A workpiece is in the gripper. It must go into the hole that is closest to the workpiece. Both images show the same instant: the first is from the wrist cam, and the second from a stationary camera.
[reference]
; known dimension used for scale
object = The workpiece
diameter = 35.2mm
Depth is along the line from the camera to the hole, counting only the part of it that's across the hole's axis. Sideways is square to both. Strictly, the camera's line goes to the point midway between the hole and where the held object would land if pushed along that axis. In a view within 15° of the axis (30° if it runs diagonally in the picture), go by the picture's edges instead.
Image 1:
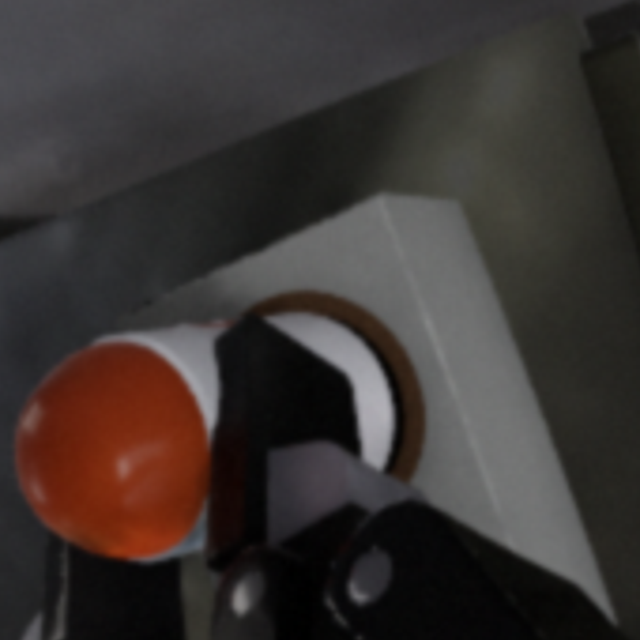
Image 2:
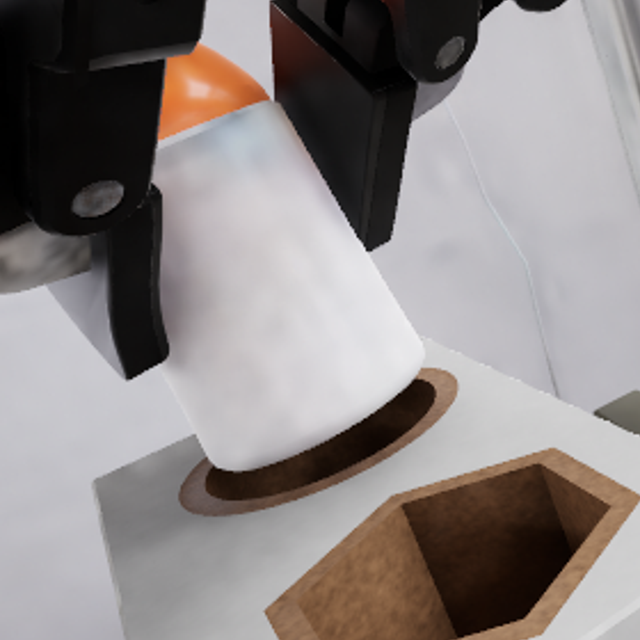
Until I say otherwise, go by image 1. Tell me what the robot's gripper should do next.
Swing the workpiece's tail end 4.8° toward the bottom of the picture and 5.2° nearer to the camera, pivoting on its leading end. Move the workpiece 2 mm further from the camera. Then slide it straight in.
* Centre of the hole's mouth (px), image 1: (307, 414)
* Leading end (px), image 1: (308, 414)
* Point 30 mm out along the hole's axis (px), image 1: (220, 447)
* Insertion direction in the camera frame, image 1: [0.47, 0.00, 0.88]
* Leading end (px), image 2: (327, 411)
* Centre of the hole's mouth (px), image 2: (323, 433)
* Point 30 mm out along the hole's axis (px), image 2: (247, 258)
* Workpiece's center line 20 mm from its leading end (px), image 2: (263, 300)
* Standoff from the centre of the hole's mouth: 3 mm
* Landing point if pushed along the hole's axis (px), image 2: (334, 427)
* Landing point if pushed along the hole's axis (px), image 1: (315, 411)
